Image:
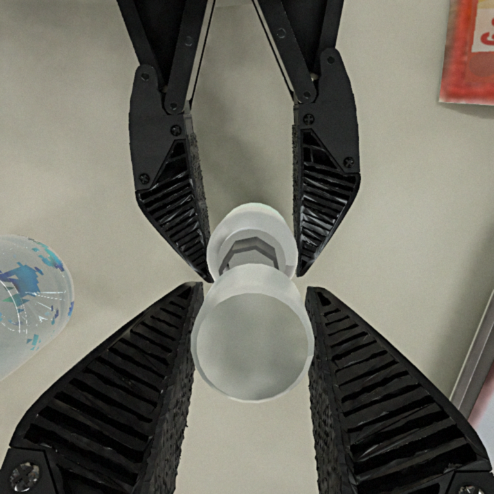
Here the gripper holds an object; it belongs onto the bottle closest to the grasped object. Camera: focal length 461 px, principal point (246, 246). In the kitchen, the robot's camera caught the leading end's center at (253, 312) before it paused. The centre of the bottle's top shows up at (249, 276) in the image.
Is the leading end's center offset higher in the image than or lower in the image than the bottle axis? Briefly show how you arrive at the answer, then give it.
Leading end at (253, 312), bottle at (249, 276)
Gap along the axis ≈ 32.5 mm
Pushed straight on, it lands at (254, 284)
Its miss has a component of 8.5 px toward the bottom of the picture
Scale that way ≈ 2.87 px/mm
Offset = 8.5 / 2.87 = 3.0 mm
Answer: lower
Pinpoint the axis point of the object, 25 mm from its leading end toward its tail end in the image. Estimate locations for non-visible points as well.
(252, 345)
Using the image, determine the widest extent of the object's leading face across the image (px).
100 px
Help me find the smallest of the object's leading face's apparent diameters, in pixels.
96 px
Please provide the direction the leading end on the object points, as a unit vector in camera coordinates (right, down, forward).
[0.03, -0.14, 0.99]
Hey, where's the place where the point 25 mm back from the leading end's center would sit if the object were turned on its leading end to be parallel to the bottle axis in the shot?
(252, 345)
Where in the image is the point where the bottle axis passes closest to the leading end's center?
(247, 301)
